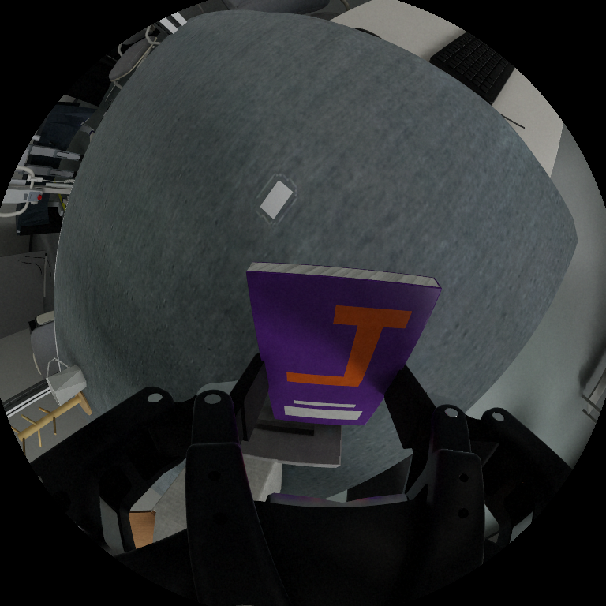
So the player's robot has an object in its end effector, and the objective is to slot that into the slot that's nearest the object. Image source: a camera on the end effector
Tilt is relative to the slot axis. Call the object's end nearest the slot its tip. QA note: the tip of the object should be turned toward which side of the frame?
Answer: Right
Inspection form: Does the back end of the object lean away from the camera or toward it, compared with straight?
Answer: The back end leans 5° away from the camera.
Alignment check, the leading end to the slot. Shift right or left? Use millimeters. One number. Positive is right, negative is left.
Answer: -35.1
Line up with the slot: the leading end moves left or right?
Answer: left
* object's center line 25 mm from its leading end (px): [323, 404]
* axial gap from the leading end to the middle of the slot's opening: 7.7 mm
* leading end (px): [320, 419]
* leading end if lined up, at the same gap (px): [268, 423]
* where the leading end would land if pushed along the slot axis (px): [319, 422]
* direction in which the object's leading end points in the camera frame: [-0.02, 0.79, 0.62]
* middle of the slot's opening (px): [270, 425]
